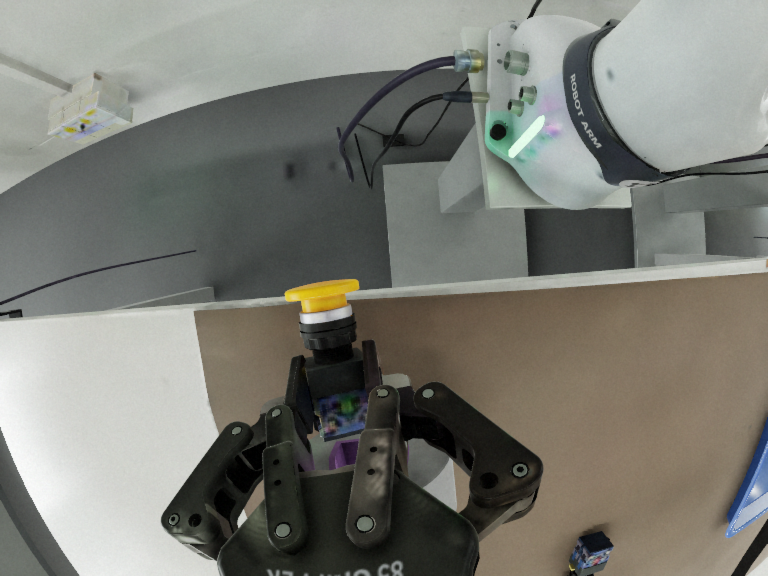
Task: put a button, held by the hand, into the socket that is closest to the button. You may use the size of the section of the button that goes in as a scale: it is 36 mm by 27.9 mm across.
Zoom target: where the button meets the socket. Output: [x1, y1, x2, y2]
[170, 240, 450, 520]
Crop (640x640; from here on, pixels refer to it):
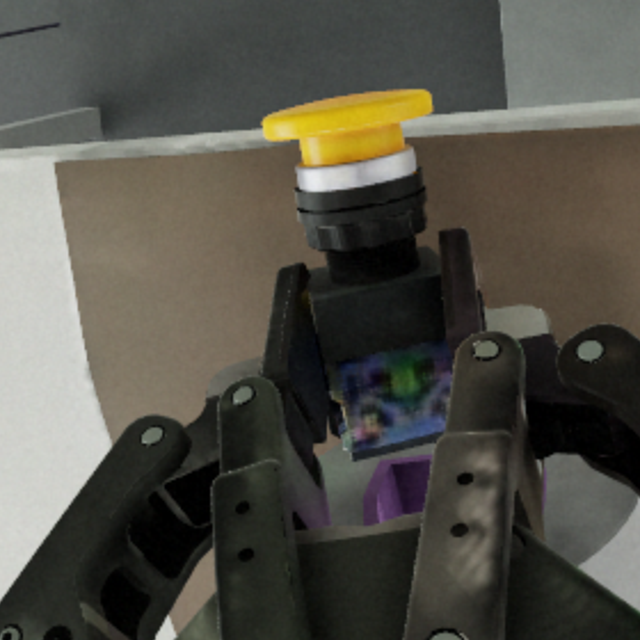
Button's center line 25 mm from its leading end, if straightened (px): [384, 328]
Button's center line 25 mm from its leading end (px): [385, 327]
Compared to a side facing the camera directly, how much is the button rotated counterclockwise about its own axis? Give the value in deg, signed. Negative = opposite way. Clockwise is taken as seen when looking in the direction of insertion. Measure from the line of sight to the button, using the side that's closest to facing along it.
7
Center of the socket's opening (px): [454, 486]
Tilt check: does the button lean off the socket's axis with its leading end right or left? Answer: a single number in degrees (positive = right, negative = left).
-1
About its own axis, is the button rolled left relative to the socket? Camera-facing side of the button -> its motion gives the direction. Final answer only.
No
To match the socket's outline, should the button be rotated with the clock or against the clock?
with
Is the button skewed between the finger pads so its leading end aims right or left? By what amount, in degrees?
5° left
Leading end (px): [405, 422]
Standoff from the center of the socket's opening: 20.8 mm
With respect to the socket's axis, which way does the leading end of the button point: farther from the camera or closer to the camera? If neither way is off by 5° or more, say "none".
none
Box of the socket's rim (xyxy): [371, 444, 537, 531]
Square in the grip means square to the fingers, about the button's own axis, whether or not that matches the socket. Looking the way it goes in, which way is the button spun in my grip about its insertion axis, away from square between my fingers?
Counterclockwise
